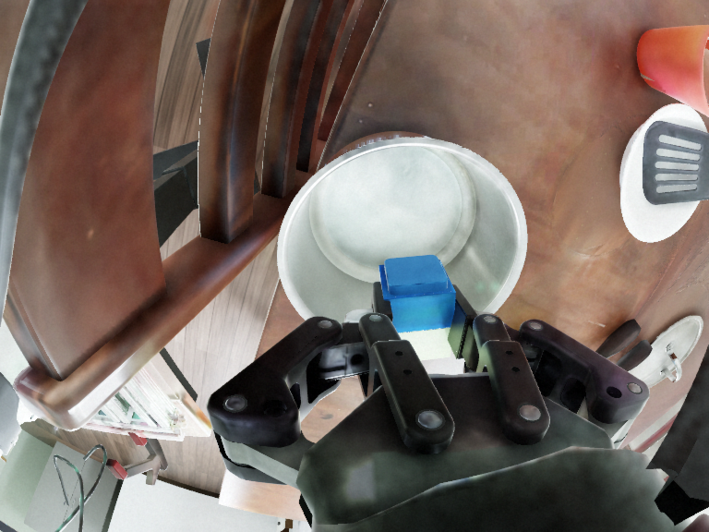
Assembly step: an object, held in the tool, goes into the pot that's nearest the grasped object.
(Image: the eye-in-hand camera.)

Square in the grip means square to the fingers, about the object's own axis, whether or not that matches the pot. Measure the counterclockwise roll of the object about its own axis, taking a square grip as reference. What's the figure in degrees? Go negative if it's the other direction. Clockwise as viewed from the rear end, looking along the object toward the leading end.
8
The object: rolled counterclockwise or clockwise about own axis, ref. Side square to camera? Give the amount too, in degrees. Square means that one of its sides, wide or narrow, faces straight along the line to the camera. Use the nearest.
Clockwise, 12°
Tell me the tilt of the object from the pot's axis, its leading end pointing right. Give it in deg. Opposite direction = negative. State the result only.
-2
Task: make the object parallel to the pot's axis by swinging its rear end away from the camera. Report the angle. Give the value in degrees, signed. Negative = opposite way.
6
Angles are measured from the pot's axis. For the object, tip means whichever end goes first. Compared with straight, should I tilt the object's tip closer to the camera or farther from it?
Closer to the camera.
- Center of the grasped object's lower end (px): (410, 293)
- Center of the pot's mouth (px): (407, 267)
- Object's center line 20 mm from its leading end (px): (416, 315)
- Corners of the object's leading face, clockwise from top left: (378, 264), (440, 259), (437, 319), (382, 324)
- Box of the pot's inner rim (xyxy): [282, 144, 522, 351]
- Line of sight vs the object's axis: 34°
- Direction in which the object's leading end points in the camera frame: [-0.01, -0.47, 0.88]
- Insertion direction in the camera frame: [-0.01, -0.56, 0.83]
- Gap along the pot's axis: 24.1 mm
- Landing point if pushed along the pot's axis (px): (404, 268)
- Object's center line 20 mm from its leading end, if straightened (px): (415, 319)
